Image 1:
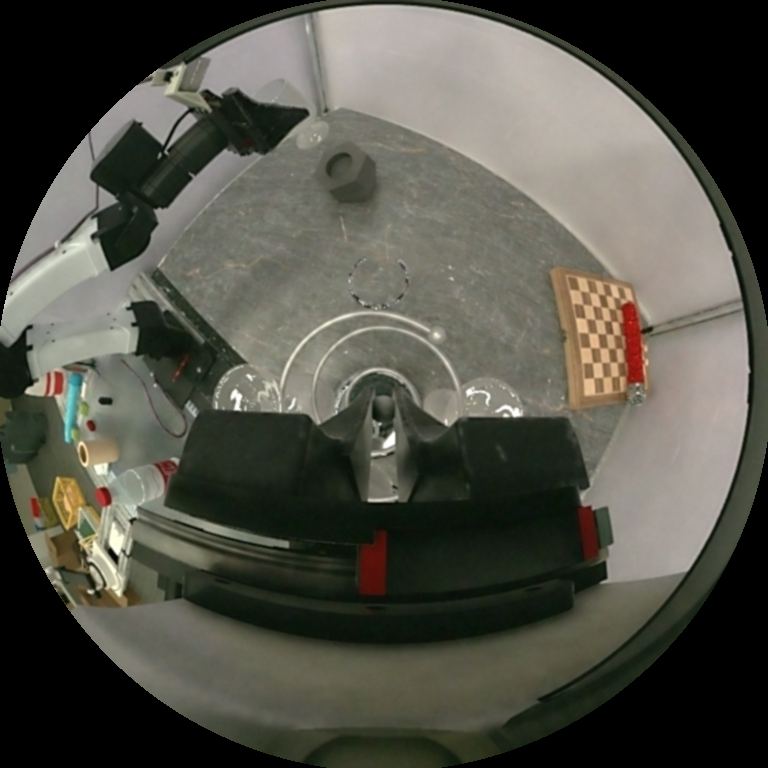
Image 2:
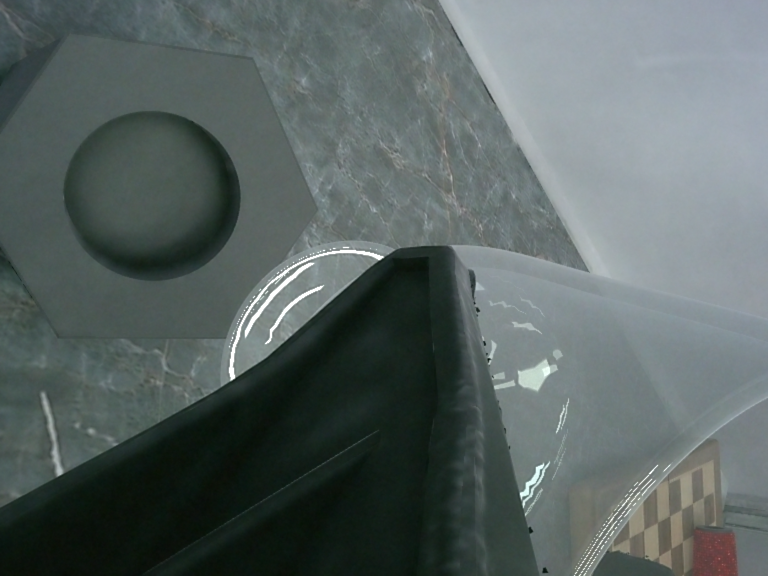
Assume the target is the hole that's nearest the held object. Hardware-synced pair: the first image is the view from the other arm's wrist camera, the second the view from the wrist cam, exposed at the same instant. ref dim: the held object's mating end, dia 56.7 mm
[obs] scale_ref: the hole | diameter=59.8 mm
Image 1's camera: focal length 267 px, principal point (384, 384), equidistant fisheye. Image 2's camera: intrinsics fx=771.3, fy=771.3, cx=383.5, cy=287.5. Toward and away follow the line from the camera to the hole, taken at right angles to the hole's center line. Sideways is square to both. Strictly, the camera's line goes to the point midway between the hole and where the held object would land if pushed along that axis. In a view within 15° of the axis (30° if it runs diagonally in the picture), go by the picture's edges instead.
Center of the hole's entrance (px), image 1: (338, 164)
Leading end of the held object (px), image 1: (313, 135)
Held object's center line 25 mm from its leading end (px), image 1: (303, 127)
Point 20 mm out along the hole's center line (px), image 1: (332, 160)
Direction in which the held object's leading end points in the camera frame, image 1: [0.34, -0.19, 0.92]
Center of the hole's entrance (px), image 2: (155, 198)
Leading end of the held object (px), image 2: (341, 363)
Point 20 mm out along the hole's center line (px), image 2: (162, 208)
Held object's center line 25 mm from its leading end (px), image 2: (389, 398)
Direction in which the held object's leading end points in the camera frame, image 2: [-0.43, -0.19, 0.88]
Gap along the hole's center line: 124 mm
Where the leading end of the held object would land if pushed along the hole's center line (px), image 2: (233, 246)
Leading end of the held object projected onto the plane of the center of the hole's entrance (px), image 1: (352, 165)
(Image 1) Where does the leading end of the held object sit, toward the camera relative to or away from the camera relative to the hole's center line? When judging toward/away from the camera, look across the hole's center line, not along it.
Toward
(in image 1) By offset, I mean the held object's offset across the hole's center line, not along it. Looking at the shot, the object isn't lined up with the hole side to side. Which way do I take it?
Left
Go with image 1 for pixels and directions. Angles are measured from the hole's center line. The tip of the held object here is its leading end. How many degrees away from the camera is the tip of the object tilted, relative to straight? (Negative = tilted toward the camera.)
-2°
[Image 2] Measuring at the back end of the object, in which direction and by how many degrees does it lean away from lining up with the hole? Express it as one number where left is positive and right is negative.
-3°
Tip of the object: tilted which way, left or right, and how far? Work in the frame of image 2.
3° to the left
